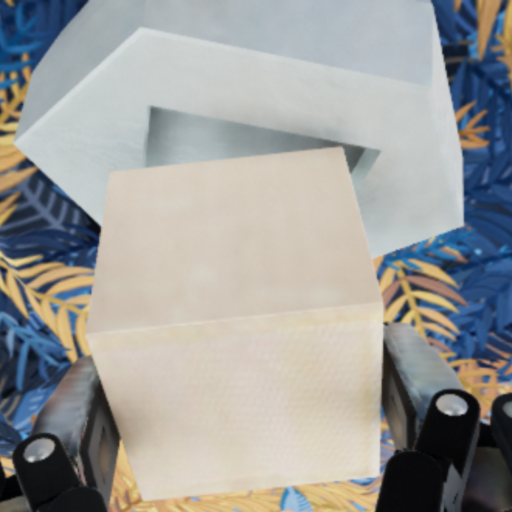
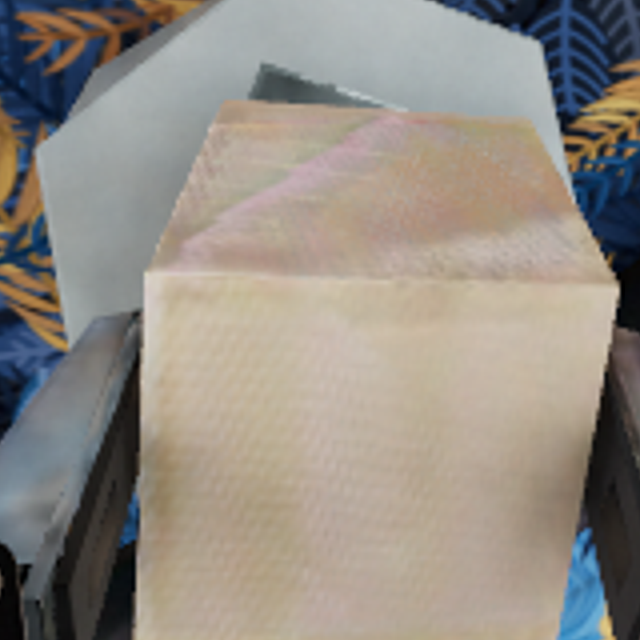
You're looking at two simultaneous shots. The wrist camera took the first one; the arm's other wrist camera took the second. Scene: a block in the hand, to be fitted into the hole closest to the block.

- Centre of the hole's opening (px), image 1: (246, 188)
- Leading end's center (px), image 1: (238, 248)
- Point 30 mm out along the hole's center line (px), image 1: (235, 282)
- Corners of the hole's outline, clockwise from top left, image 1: (147, 105), (381, 150), (321, 250), (137, 218)
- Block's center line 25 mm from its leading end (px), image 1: (242, 311)
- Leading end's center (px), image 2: (368, 247)
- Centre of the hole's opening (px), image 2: (346, 234)
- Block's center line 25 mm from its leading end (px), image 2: (369, 325)
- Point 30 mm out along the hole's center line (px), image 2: (379, 254)
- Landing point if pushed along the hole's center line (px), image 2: (347, 235)
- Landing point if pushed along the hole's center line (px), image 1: (246, 187)
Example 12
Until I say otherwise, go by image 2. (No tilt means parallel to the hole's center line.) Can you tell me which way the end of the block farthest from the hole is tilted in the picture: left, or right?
Left
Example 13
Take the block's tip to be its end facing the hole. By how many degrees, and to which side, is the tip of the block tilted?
11.2° to the right
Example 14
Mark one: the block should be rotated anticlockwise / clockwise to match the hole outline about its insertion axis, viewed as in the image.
clockwise
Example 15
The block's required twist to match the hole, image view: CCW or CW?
CW
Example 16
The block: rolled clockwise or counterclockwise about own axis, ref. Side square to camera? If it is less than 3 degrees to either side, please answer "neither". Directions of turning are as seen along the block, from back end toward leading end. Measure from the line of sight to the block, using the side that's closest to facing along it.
Clockwise
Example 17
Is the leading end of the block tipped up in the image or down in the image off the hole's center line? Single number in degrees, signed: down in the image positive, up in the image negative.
-22.8
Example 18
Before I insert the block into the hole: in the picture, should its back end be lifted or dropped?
Lifted
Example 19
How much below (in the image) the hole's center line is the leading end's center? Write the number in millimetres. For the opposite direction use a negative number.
0.2
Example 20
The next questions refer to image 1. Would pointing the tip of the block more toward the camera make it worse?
No
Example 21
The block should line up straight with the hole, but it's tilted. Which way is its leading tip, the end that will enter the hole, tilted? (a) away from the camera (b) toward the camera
a
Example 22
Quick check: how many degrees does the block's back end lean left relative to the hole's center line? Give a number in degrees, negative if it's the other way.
-6.7
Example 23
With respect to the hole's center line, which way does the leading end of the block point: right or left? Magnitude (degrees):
6.7 degrees left
